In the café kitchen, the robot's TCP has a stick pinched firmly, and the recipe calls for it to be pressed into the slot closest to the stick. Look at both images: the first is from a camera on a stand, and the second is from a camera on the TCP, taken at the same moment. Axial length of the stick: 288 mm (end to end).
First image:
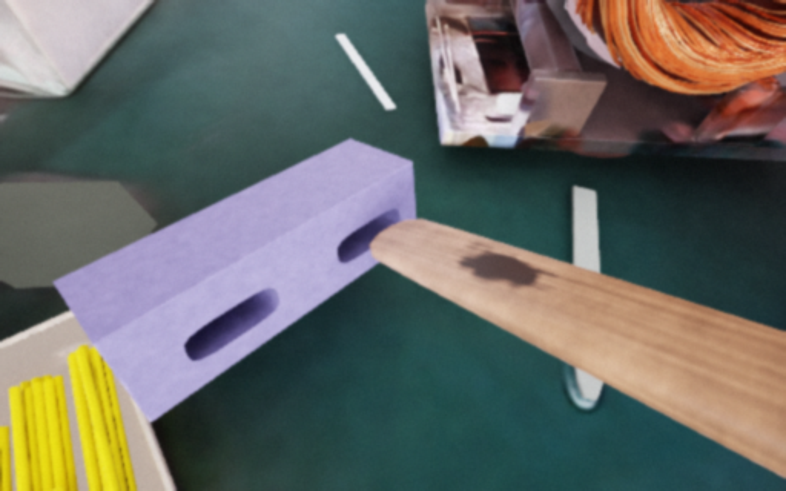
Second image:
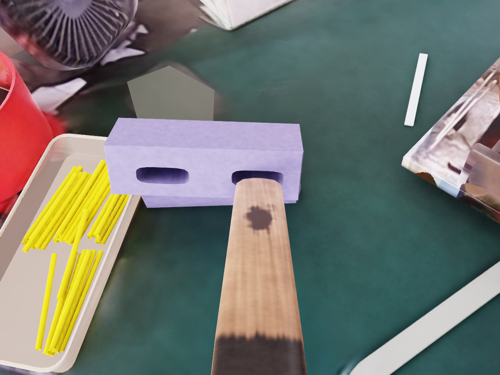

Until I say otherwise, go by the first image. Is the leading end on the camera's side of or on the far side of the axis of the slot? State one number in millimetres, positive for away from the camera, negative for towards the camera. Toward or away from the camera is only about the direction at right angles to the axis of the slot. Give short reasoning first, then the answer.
The first image: leading end at [384, 232], slot at [370, 235]
The second image: leading end at [258, 179], slot at [258, 178]
Let g be the gap along the axis, d the offset away from the first image's camera, and s the offset downward in the first image
s ≈ -3.0 mm
In the first image it looks 3.4 mm out along the axis: 0.77 g + 0.63 d + 0.01 s = 3.4
In the second image it looks 0.4 mm across the axis (right is positive): 0.64 d - 0.77 s = 0.4
Solving: g = 6.9 mm, d = -3.0 mm
Final answer: -3.0

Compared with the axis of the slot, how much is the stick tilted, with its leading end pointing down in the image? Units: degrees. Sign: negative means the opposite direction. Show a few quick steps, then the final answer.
Leading end at [384, 232]
50 mm back along its center line: [530, 292]
If it were straight, that would be at [530, 307]
The difference has a component of 12.7 px up in the image
At about 4.2 px/mm, that's 12.7 / 4.2 = 3.0 mm
Its rear end leans asin(3.0 / 50) = 3° that way, so its leading end points down in the image
Final answer: 3

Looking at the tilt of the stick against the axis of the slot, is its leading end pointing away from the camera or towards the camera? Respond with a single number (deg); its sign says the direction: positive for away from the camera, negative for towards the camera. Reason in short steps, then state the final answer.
Leading end at [384, 232]
50 mm back along its center line: [530, 292]
If it were straight, that would be at [530, 307]
The difference has a component of 5.1 px towards the camera
At about 1.41 px/mm, that's 5.1 / 1.41 = 3.6 mm
Its rear end leans asin(3.6 / 50) = 4° that way, so its leading end points away from the camera
Final answer: 4

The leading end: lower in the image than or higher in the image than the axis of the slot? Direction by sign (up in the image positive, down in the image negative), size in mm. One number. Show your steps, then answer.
Leading end at [384, 232], slot at [370, 235]
Gap along the axis ≈ 6.9 mm
Pushed straight in, it lands at [369, 224]
Its miss has a component of 9.4 px up in the image
Scale that way ≈ 3.15 px/mm
Offset = 9.4 / 3.15 = 3.0 mm
Final answer: 3.0
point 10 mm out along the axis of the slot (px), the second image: [258, 189]
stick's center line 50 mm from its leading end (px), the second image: [258, 236]
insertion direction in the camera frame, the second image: [0.02, -0.56, 0.83]
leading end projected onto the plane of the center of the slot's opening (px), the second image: [258, 172]
